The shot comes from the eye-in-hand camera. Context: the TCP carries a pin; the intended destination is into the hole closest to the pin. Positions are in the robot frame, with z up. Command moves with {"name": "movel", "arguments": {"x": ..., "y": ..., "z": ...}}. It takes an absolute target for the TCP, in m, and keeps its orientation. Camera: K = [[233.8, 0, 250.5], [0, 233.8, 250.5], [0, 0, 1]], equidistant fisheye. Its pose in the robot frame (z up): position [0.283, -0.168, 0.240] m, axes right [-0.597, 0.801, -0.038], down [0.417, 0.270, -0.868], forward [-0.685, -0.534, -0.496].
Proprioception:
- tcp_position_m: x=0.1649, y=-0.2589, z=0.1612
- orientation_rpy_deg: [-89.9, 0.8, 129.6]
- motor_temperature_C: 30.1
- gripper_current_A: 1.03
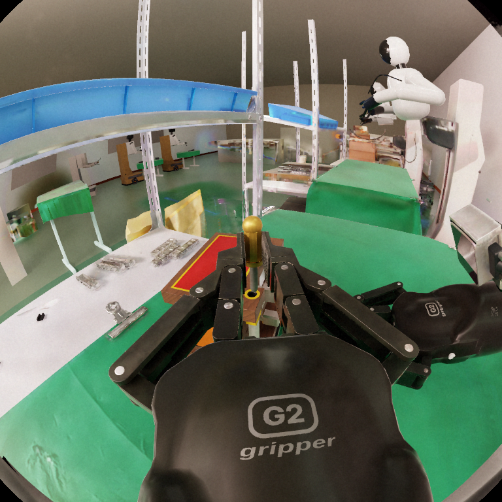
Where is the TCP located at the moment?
x=0.1649, y=-0.2589, z=0.1612
